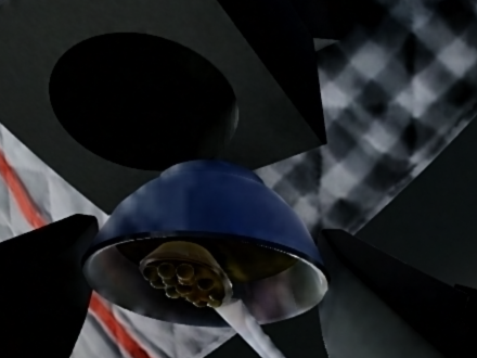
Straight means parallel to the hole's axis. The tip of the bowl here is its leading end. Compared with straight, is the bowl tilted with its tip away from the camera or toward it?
It's tilted with its tip toward the camera.
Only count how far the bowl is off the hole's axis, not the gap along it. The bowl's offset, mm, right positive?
16 mm
